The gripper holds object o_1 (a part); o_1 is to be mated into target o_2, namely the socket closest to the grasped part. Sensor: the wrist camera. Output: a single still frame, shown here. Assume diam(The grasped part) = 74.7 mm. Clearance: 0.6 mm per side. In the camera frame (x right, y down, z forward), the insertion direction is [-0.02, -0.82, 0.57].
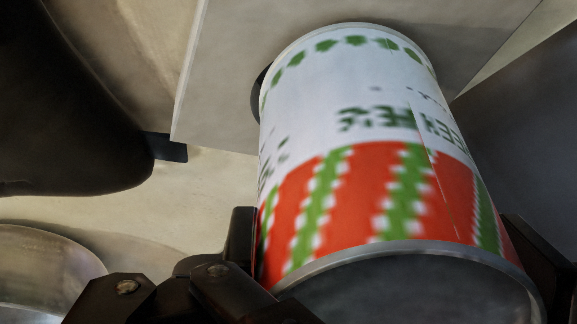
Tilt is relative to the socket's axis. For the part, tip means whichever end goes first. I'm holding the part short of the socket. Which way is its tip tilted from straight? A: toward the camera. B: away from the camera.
B
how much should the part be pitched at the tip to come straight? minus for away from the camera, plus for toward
+17°
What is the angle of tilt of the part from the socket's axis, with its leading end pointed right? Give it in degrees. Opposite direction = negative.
-2
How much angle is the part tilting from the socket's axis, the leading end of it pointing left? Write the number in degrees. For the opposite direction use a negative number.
2
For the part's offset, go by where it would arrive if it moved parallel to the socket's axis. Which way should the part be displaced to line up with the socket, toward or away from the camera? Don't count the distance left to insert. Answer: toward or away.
away
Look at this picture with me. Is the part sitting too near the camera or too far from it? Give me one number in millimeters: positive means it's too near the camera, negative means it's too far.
+15 mm
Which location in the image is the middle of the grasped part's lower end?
(347, 105)
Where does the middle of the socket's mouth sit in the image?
(331, 102)
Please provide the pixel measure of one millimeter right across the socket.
2.2
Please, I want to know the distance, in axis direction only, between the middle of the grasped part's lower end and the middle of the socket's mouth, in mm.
16 mm
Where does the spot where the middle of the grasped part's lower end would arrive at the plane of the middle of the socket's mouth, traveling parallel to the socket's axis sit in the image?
(344, 78)
